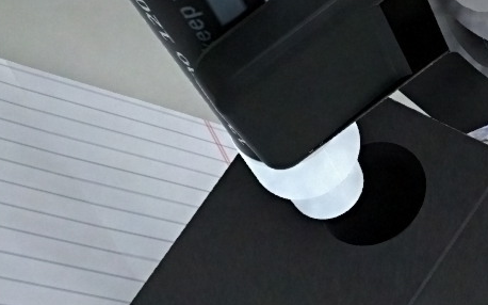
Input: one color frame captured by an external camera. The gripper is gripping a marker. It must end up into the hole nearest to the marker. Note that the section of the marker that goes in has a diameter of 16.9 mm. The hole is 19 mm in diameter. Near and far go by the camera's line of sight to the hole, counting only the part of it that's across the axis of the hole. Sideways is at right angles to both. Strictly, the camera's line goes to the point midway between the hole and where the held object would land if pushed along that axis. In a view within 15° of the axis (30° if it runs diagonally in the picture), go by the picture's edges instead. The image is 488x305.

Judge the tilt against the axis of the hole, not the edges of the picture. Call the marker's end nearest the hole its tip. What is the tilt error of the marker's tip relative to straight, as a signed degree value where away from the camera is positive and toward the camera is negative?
+5.5°

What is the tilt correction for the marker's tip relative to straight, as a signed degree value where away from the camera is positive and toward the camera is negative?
-5.5°

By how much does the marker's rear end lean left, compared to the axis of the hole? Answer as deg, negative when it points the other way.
-4.4

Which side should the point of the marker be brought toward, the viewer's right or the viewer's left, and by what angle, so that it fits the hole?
The viewer's right, 4.4°
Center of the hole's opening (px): (371, 193)
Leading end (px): (326, 184)
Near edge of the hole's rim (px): (402, 231)
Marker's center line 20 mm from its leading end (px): (291, 125)
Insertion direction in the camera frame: [0.34, 0.38, 0.86]
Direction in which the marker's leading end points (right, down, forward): [0.23, 0.36, 0.90]
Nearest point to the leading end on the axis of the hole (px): (350, 165)
